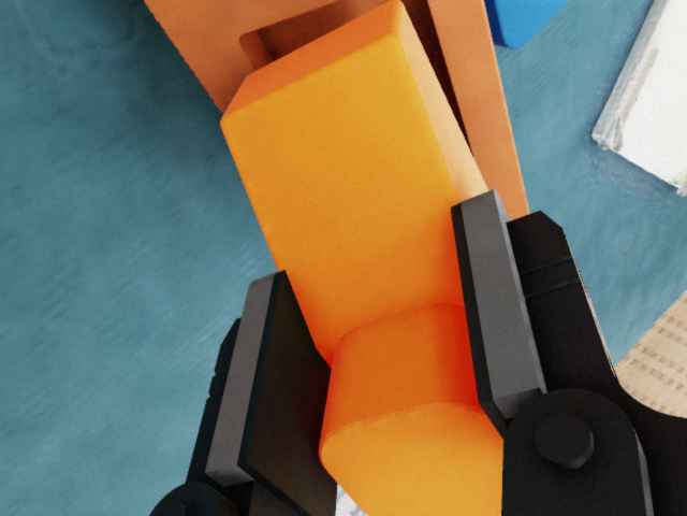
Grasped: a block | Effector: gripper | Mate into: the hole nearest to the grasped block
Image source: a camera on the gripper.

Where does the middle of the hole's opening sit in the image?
(381,137)

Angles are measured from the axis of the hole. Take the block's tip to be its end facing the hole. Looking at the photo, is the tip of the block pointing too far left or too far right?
It's pointing too far right.

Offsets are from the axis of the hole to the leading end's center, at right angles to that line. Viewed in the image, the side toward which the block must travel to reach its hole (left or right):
Left

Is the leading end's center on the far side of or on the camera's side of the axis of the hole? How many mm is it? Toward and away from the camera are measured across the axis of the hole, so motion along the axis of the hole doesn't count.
camera's side, 0.1 mm

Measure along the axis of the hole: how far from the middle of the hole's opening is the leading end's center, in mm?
12.7 mm

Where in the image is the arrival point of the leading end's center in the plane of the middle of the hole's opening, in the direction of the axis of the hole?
(392,136)

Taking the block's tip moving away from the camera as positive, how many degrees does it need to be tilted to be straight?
-17°

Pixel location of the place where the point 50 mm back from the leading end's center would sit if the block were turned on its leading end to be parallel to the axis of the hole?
(408,417)

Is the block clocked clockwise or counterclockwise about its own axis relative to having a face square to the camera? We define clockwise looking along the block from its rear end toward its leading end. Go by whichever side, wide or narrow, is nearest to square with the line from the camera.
counterclockwise

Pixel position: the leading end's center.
(394,180)

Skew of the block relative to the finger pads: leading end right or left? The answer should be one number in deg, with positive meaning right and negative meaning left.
1

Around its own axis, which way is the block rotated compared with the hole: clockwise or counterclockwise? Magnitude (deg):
counterclockwise, 8°
